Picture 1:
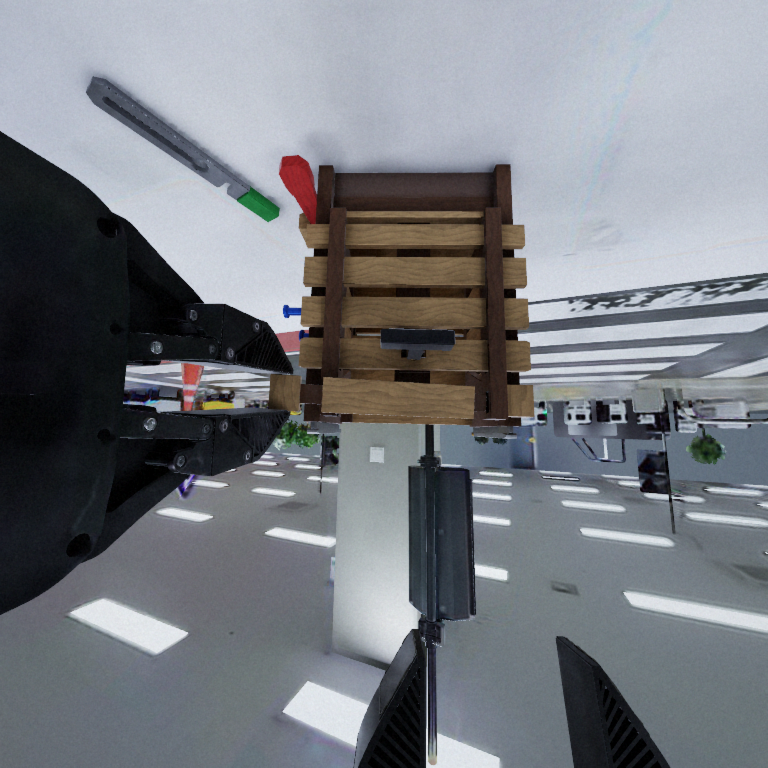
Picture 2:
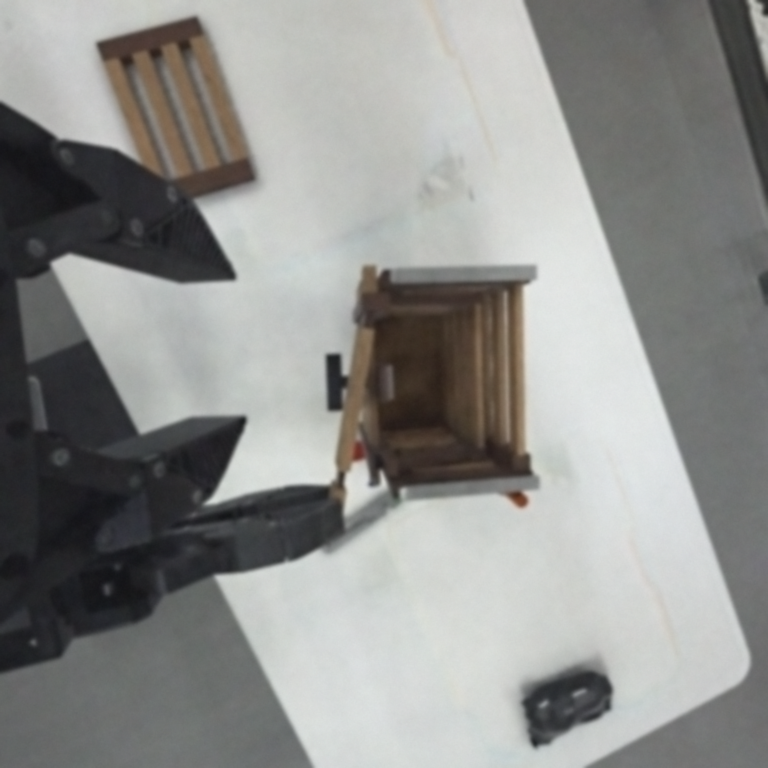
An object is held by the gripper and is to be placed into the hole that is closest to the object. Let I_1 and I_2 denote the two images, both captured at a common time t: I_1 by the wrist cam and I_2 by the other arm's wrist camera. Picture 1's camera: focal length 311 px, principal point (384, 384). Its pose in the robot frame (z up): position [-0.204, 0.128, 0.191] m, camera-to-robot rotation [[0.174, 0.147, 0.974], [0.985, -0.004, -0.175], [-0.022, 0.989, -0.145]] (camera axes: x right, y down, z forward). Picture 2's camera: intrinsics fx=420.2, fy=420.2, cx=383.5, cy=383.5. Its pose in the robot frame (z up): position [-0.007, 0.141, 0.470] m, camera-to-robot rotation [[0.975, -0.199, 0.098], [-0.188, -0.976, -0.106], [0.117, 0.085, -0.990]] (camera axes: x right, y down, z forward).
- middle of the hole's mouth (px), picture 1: (487, 402)
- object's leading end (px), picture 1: (485, 403)
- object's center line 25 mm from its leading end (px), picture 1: (451, 401)
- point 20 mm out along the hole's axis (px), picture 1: (458, 401)
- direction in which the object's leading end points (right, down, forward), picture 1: [0.98, 0.06, 0.18]
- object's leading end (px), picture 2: (367, 314)
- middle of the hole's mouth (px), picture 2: (370, 311)
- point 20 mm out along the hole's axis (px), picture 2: (372, 340)
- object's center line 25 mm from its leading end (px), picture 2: (361, 349)
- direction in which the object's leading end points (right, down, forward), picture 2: [0.17, -0.98, -0.08]
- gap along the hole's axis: 0.21 cm
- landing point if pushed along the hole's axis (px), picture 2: (367, 311)
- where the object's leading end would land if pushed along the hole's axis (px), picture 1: (488, 403)
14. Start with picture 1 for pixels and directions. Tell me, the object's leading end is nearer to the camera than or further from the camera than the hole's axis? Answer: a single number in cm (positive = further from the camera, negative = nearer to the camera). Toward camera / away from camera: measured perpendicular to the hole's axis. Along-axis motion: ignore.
-0.25
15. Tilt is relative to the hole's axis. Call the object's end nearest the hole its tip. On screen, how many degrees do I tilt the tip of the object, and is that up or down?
2°, up
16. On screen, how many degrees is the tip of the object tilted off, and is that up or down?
2°, down
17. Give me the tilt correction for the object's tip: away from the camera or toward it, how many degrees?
Toward the camera, 12°
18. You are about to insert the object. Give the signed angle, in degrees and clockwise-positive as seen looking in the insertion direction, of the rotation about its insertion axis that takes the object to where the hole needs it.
-6°
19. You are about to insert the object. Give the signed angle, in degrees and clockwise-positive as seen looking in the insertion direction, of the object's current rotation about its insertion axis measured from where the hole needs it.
+6°
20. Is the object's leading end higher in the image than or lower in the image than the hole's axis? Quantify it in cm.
0.06 cm lower
